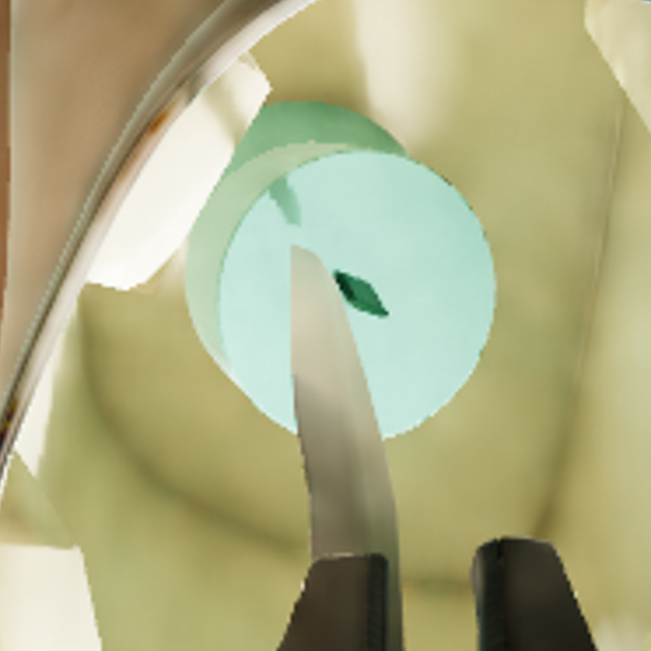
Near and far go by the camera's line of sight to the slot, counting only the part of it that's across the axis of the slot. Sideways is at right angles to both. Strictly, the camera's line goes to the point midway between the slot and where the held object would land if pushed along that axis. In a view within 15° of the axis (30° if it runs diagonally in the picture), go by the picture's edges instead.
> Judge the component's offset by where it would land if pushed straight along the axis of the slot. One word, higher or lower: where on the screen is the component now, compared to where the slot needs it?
higher
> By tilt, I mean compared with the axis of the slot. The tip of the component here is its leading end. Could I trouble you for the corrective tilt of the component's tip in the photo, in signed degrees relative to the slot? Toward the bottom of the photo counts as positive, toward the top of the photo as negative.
+8°
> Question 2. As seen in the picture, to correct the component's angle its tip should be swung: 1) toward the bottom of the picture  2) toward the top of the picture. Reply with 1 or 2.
1
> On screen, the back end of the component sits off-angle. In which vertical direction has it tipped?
Down
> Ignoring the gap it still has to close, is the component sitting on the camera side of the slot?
Yes
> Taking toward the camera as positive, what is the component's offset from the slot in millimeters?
10.7 mm
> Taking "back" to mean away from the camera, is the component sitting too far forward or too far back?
too far forward
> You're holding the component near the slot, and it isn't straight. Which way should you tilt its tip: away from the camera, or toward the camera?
toward
